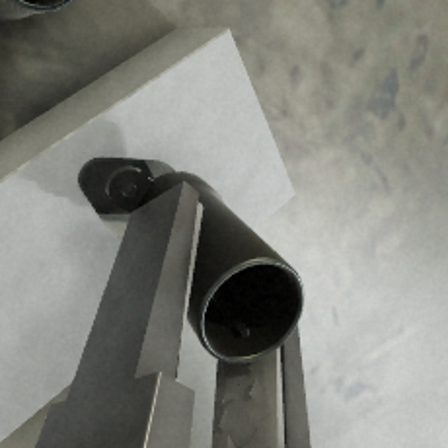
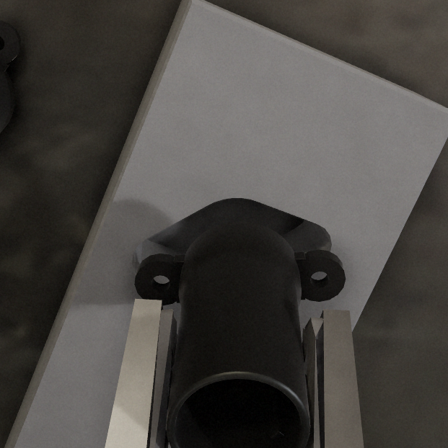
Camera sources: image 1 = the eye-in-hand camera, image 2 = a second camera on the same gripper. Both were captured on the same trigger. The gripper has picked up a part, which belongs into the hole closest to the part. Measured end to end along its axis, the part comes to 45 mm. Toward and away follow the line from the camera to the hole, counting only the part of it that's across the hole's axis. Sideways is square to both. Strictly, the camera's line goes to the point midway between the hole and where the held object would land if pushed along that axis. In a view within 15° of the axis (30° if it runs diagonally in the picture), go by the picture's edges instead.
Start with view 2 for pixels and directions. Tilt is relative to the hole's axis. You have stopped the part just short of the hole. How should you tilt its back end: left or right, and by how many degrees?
Right, 8°
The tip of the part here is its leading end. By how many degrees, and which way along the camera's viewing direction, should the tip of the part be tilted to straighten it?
6° away from the camera
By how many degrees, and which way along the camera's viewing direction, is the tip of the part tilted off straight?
6° toward the camera
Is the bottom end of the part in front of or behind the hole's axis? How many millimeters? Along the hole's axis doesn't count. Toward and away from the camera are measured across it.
In front, 2 mm
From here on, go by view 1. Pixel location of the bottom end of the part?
(174, 214)
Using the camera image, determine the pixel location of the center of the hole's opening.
(144, 202)
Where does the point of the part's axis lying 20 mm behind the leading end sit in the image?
(202, 249)
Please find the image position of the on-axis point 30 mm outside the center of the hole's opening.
(197, 241)
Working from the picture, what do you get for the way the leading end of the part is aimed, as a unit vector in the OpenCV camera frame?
[-0.31, -0.28, 0.91]
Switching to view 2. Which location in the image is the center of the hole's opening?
(233, 253)
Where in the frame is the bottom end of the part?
(240, 273)
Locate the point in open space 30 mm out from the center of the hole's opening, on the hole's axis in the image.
(250, 313)
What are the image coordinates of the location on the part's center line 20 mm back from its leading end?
(239, 332)
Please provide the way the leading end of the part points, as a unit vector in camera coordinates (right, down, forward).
[-0.02, -0.41, 0.91]
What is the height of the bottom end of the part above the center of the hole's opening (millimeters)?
16 mm
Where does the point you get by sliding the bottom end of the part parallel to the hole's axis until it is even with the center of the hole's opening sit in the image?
(232, 244)
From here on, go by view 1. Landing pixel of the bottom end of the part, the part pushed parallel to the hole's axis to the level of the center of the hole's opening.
(147, 196)
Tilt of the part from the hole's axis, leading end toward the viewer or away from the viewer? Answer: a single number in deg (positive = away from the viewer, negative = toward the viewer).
+6
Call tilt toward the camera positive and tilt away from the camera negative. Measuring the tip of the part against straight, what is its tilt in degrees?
-6°
